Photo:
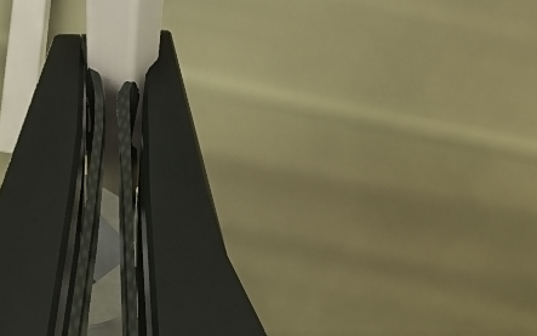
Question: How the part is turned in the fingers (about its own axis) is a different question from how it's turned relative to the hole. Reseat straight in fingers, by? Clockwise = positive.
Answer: -32°

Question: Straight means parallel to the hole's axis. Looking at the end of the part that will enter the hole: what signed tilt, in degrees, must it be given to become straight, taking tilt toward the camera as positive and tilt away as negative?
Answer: 3°

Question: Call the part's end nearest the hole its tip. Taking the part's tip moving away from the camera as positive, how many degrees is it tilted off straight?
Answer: 3°

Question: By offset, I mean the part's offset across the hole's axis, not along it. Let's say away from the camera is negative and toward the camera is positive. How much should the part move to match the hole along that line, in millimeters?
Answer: -6.2 mm

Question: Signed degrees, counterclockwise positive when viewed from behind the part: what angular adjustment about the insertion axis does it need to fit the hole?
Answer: -16

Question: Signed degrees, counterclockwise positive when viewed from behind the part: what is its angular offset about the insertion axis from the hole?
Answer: +16

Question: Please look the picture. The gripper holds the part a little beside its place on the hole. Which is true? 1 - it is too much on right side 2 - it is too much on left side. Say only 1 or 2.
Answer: 1

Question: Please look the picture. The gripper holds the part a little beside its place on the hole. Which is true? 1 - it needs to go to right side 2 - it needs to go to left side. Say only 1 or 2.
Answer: 2

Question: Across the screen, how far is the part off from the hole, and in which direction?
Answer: 4.9 mm to the right
